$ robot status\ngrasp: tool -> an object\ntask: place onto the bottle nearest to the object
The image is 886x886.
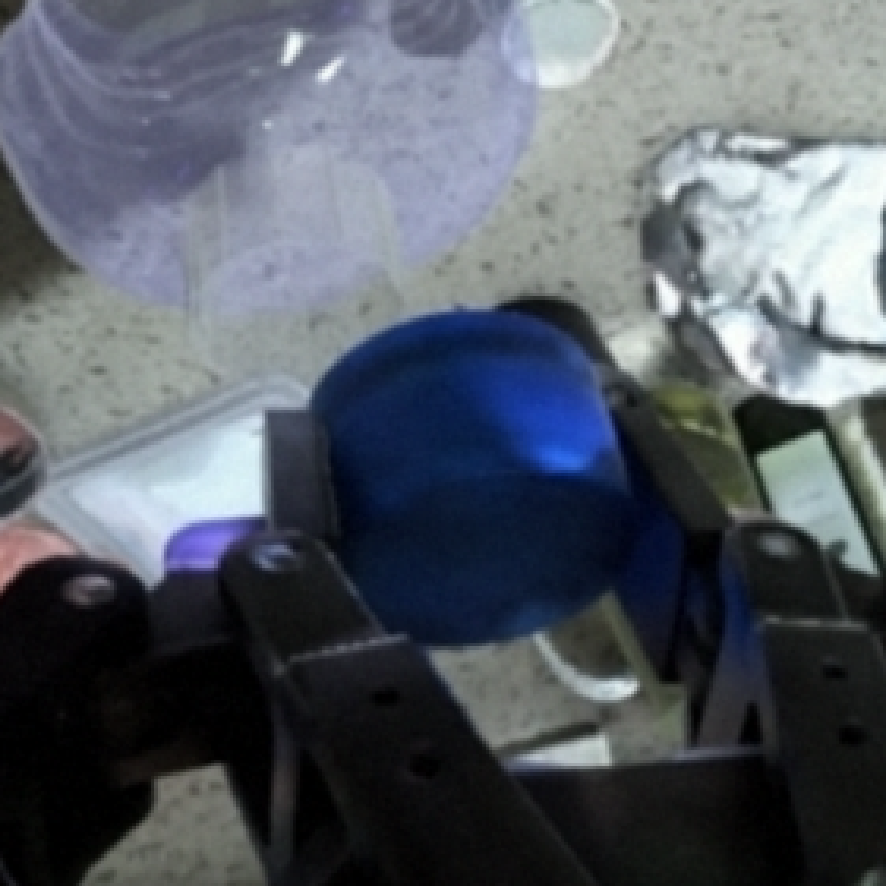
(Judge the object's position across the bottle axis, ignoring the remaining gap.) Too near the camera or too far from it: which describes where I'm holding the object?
Too near the camera.

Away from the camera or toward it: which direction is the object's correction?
Away from the camera.

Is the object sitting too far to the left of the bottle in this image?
No
